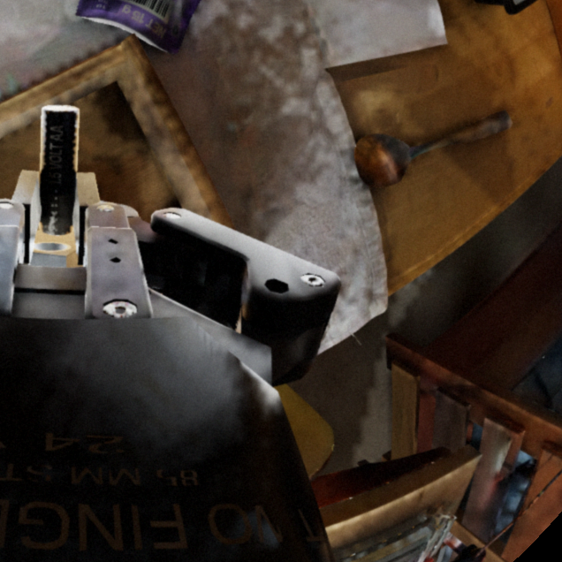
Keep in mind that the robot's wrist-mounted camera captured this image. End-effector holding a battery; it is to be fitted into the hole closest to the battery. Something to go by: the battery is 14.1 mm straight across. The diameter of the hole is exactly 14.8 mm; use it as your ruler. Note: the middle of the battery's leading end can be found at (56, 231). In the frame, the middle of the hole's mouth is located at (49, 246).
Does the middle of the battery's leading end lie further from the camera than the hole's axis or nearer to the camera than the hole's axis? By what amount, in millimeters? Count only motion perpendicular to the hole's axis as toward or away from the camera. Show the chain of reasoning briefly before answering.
Leading end at (56, 231), hole at (49, 246)
Gap along the axis ≈ 7.9 mm
Pushed straight in, it lands at (56, 250)
Its miss has a component of 3.3 px nearer to the camera
Scale that way ≈ 0.55 px/mm
Offset = 3.3 / 0.55 = 6.0 mm
=> nearer, 6.0 mm
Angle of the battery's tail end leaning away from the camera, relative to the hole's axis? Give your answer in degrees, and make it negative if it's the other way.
-15
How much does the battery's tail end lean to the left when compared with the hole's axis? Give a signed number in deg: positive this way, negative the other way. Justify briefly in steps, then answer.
Leading end at (56, 231)
50 mm back along its center line: (60, 109)
If it were straight, that would be at (58, 107)
The difference has a component of 1.5 px to the right
At about 2.59 px/mm, that's 1.5 / 2.59 = 0.6 mm
Its tail end leans asin(0.6 / 50) = 1° that way, so its leading end points to the left
=> -1
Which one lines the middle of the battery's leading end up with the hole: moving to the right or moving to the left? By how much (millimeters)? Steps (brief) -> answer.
Leading end at (56, 231), hole at (49, 246)
Gap along the axis ≈ 7.9 mm
Pushed straight in, it lands at (56, 250)
Its miss has a component of 6.6 px to the right
Scale that way ≈ 2.45 px/mm
Offset = 6.6 / 2.45 = 2.7 mm
=> left, 2.7 mm
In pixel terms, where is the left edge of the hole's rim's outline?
(31, 246)
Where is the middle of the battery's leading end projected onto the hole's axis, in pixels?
(50, 228)
